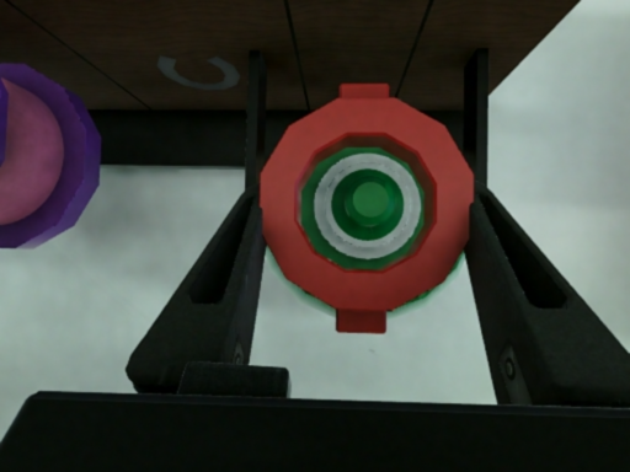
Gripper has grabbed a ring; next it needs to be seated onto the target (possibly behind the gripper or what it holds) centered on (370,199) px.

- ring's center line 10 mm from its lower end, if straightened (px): [363, 204]
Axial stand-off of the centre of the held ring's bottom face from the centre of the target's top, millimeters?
Hard to tell when looking along the axis: probably 22 to 38 mm. A look from the side would settle it.
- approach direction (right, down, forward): [0.06, 0.04, 1.00]
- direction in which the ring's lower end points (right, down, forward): [0.06, 0.05, 1.00]
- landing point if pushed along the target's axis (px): [357, 215]
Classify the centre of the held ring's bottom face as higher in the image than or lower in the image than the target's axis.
lower
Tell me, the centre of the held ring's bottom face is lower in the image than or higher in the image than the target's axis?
lower
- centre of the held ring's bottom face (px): [361, 207]
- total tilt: 1 deg
